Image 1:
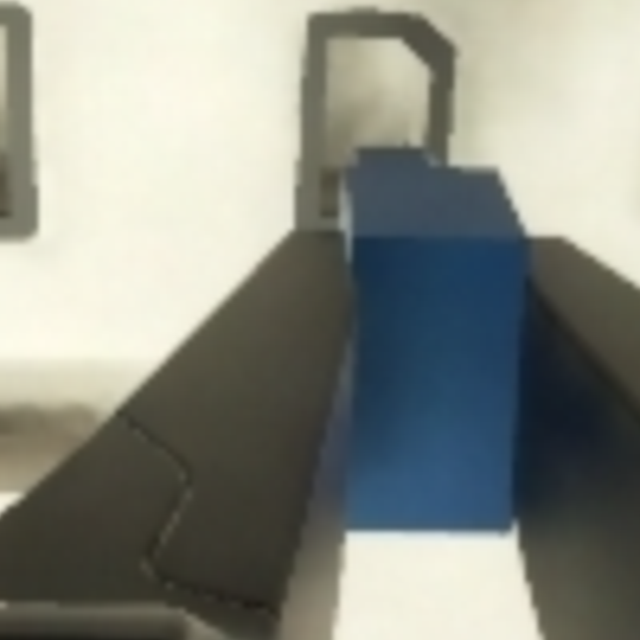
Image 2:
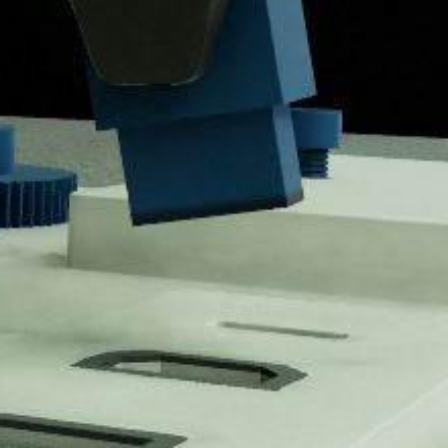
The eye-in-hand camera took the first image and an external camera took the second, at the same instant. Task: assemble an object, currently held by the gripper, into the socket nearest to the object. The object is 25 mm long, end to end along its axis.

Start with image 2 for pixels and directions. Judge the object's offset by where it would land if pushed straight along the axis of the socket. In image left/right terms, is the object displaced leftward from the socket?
No

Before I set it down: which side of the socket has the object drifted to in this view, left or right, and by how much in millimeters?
Right, 2 millimeters

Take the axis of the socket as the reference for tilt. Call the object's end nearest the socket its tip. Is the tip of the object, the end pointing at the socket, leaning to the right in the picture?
Yes

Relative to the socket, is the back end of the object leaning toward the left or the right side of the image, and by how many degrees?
Toward the left side, 11.6 degrees
